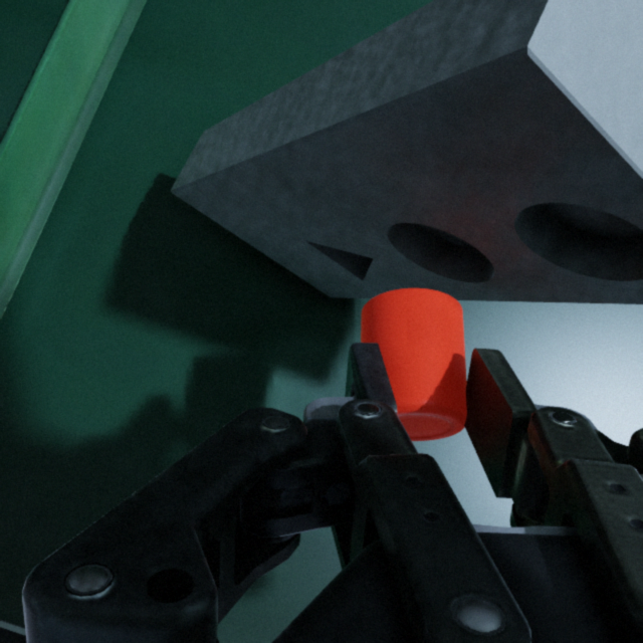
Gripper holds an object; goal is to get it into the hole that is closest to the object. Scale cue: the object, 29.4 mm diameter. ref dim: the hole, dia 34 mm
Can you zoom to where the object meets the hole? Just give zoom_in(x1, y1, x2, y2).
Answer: zoom_in(190, 130, 520, 460)
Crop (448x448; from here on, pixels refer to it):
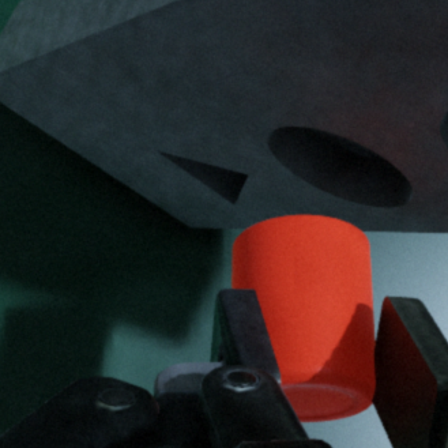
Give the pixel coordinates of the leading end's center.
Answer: x=300, y=247
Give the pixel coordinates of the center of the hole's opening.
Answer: x=338, y=168
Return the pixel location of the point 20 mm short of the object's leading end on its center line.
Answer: x=302, y=332
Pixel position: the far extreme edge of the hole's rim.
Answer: x=327, y=192
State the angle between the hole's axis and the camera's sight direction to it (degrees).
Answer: 69
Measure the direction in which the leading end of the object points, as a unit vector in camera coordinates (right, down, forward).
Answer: [0.04, -0.89, 0.45]
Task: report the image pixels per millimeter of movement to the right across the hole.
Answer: 4.6
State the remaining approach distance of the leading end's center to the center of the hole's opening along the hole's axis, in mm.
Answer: 20 mm
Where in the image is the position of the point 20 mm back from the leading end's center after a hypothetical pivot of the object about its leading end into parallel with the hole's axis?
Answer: x=262, y=329
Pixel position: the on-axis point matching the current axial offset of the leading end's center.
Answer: x=302, y=247
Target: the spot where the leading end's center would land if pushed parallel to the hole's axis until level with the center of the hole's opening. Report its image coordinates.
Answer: x=336, y=168
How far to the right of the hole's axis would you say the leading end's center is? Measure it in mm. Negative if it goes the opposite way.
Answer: -1
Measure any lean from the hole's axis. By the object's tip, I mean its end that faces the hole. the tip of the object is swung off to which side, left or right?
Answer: left
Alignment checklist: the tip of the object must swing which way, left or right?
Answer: right
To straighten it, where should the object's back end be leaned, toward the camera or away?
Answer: It should be leaned away from the camera.
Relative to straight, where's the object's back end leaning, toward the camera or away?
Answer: It's leaning toward the camera.
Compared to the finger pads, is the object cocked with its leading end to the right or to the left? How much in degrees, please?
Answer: 1° right
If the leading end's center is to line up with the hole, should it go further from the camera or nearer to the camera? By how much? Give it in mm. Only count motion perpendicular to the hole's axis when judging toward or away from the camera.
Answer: 1 mm nearer
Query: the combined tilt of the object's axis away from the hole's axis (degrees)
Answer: 27
